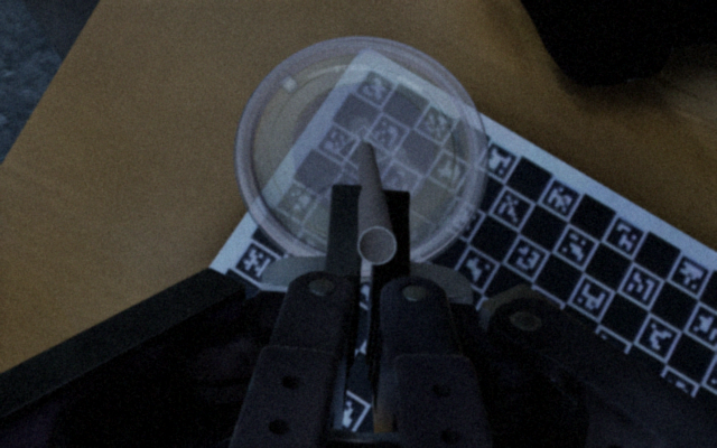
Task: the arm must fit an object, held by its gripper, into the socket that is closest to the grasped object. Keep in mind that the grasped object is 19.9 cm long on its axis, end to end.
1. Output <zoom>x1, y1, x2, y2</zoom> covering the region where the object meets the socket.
<zoom>300, 90, 430, 220</zoom>
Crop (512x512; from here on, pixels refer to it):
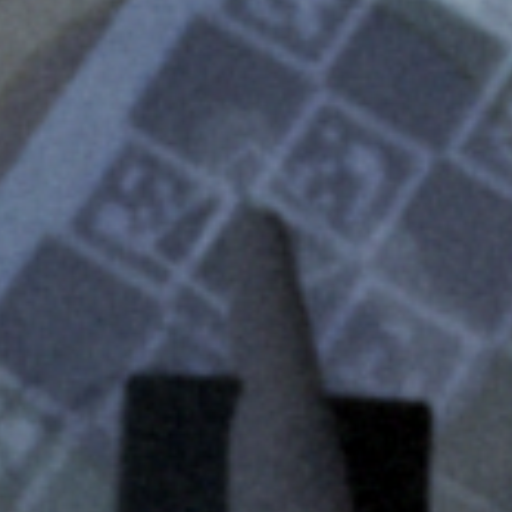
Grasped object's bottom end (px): [258, 234]
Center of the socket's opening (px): [257, 229]
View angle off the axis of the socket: 20°
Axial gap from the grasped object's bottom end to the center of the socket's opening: 1.2 mm
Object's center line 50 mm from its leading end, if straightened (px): [287, 32]
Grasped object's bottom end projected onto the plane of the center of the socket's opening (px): [258, 239]

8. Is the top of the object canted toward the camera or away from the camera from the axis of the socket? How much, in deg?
Toward, 24°

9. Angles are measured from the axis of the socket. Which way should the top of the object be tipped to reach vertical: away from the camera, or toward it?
away

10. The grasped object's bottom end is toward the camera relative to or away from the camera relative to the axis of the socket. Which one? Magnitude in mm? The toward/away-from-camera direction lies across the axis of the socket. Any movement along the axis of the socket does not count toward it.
Toward, 1.0 mm

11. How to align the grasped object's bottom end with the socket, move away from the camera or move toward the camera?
Away
